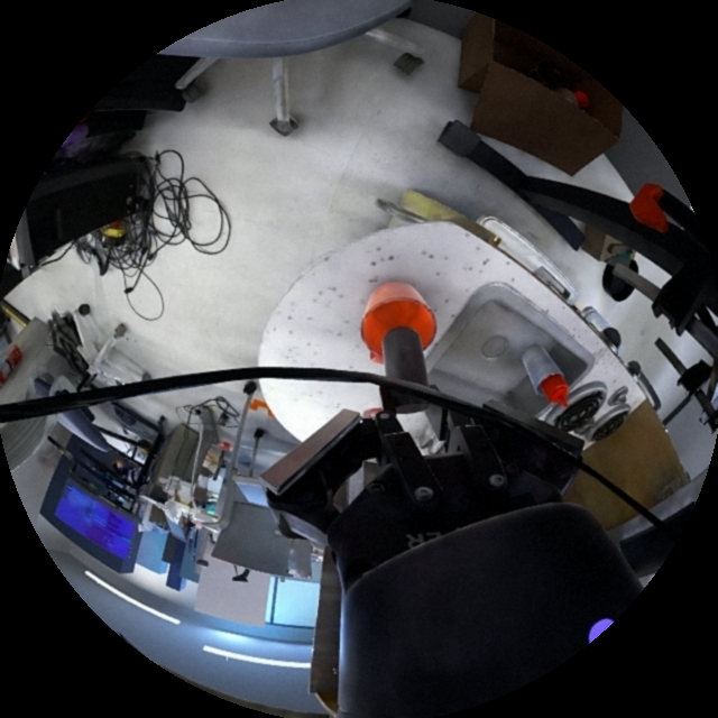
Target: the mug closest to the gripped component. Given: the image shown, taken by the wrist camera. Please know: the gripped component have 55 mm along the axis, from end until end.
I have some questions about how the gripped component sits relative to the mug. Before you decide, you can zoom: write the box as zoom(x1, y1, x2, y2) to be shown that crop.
zoom(280, 260, 480, 460)
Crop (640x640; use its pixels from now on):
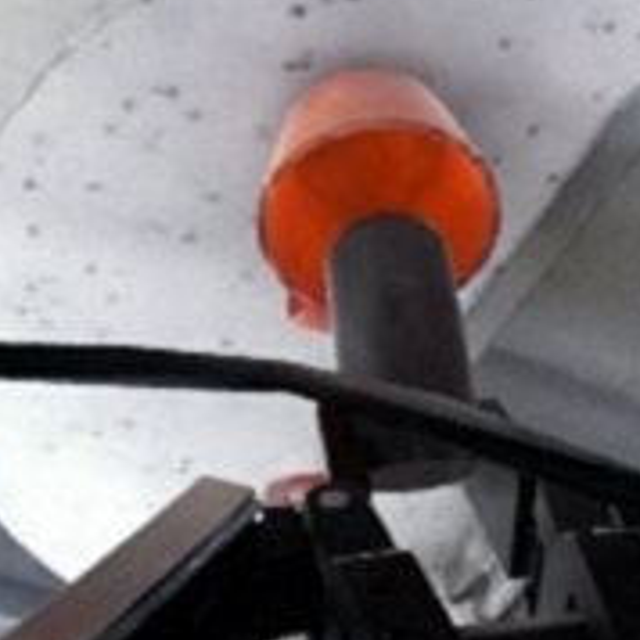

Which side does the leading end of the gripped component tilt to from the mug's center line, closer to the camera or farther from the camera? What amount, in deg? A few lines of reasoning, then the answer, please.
Leading end at (384, 241)
50 mm back along its center line: (414, 454)
If it were straight, that would be at (406, 410)
The difference has a component of 58.4 px farther from the camera
At about 3.27 px/mm, that's 58.4 / 3.27 = 17.9 mm
Its back end leans asin(17.9 / 50) = 21° that way, so its leading end points closer to the camera
Final answer: 21° closer

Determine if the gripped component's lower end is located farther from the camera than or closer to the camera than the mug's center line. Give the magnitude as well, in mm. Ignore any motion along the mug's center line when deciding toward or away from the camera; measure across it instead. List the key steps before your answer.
Leading end at (384, 241), mug at (380, 228)
Gap along the axis ≈ 4.6 mm
Pushed straight in, it lands at (383, 229)
Its miss has a component of 1.0 px farther from the camera
Scale that way ≈ 3.48 px/mm
Offset = 1.0 / 3.48 = 0.3 mm
Final answer: 0.3 mm farther
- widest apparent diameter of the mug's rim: 227 px
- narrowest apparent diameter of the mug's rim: 183 px
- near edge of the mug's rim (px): (365, 129)
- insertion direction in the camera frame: [0.04, -0.68, 0.74]
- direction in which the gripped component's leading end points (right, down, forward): [-0.05, -0.89, 0.46]
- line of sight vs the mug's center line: 37°
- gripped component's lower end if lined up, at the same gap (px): (382, 241)
